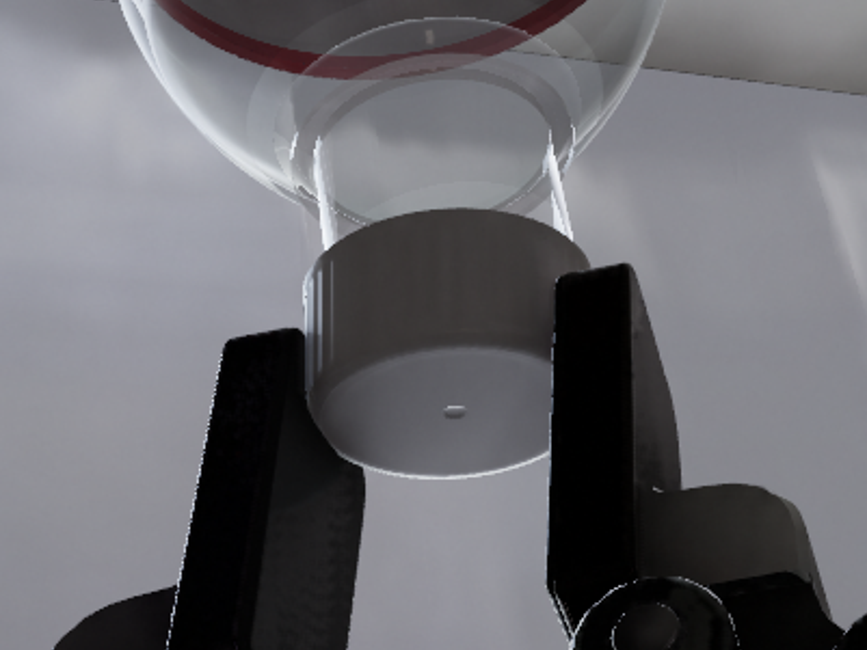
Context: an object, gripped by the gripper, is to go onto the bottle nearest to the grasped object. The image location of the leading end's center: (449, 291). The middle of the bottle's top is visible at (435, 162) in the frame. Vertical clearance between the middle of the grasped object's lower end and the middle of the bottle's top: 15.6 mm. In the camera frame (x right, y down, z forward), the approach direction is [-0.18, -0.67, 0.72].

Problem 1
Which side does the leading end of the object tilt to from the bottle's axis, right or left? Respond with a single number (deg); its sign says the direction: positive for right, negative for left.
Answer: +5
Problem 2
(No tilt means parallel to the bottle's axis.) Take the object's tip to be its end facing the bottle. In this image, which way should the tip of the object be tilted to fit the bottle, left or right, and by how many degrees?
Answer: Left, 5 degrees
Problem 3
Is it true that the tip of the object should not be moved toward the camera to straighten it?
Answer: Yes
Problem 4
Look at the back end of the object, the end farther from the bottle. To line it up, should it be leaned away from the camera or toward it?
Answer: Toward it
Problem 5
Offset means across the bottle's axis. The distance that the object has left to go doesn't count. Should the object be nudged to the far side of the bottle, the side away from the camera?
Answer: No
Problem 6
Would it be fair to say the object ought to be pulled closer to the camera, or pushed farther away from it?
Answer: pulled
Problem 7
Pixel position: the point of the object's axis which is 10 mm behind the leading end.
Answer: (453, 385)
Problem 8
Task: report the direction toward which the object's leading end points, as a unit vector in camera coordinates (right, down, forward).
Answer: [-0.10, -0.73, 0.67]
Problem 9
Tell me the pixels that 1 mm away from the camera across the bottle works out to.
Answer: 6.5
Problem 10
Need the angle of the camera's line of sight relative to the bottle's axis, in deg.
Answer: 49 degrees
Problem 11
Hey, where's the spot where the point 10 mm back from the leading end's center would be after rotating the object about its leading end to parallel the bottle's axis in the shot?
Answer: (462, 379)
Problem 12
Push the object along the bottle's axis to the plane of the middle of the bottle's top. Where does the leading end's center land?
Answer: (429, 167)
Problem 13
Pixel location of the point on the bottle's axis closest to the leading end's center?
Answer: (454, 286)
